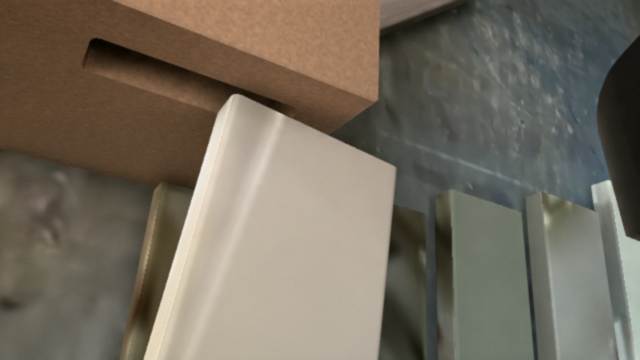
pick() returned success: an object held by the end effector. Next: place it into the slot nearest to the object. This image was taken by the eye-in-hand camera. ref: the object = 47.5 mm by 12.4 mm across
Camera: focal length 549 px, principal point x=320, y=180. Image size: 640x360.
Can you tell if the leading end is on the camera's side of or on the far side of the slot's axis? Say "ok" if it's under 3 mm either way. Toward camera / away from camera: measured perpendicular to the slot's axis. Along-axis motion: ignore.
Far side
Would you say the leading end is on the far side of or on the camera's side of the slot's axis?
Far side
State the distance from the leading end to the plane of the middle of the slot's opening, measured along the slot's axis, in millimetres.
5.3
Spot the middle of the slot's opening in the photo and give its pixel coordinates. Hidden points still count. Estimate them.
x=195, y=90
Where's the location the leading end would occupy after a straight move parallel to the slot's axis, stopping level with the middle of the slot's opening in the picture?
x=311, y=123
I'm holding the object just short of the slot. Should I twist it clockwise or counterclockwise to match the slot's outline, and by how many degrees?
Clockwise, 2 degrees.
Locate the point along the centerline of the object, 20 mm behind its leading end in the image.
x=296, y=212
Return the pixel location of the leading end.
x=310, y=142
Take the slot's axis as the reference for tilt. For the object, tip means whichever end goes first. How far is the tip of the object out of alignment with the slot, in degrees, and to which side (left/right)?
6 degrees, right
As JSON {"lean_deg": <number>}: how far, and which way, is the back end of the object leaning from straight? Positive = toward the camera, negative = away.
{"lean_deg": 6}
